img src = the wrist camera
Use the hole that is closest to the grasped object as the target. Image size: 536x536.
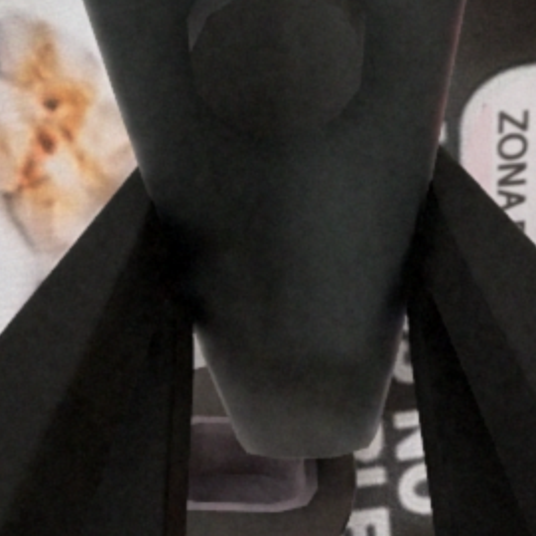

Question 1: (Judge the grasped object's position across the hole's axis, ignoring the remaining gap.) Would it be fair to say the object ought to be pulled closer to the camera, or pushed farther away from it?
pulled

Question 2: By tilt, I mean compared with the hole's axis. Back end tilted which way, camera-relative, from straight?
Toward the camera.

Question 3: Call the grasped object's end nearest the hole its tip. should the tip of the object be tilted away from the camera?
no

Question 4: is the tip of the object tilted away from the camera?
yes

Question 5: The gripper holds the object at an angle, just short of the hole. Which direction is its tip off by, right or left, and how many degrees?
Right, 7 degrees

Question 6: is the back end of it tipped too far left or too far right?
left

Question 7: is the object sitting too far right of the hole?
yes

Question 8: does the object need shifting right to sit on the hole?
no
